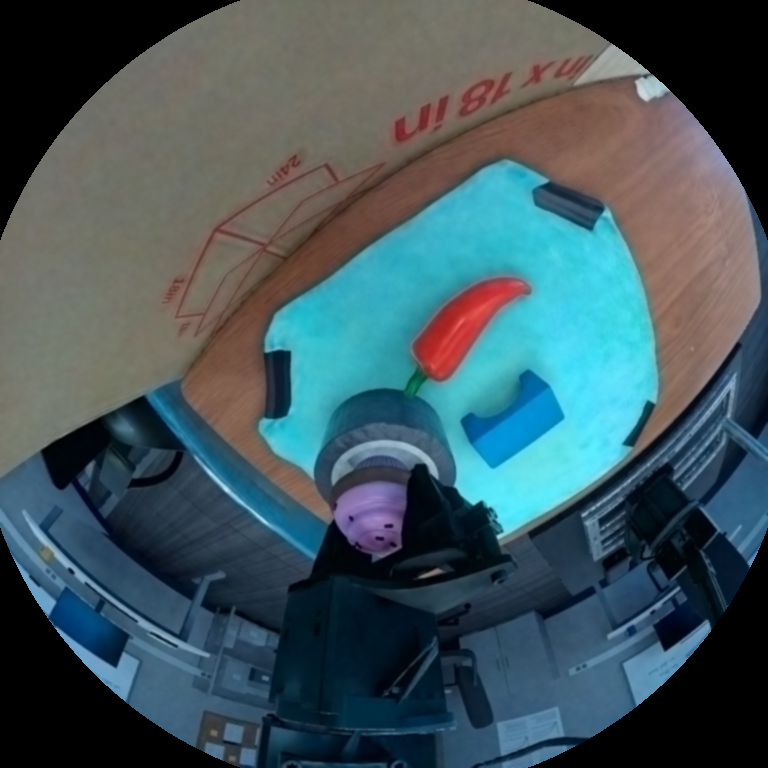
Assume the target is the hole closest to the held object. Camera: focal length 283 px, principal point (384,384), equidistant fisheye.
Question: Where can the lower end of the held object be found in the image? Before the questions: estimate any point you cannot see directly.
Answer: (381,475)
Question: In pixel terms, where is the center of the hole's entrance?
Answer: (385,483)
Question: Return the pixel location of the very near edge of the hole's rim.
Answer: (385,446)
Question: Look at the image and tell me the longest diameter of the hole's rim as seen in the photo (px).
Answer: 93
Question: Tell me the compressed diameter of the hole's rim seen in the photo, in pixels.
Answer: 65
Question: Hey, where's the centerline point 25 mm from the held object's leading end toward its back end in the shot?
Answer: (381,508)
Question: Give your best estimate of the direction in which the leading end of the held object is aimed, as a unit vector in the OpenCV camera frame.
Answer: [-0.01, -0.40, 0.92]
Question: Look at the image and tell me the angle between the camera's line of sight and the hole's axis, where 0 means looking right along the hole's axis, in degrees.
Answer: 45
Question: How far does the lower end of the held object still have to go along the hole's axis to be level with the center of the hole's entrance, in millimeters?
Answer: 1 mm
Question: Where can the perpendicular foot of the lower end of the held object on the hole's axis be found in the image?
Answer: (385,484)
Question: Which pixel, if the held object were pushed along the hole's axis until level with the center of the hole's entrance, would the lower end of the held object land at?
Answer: (381,473)
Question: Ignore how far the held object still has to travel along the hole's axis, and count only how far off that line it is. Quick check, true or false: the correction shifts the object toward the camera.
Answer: False
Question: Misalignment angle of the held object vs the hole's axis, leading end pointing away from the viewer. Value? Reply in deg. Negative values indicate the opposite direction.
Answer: +1
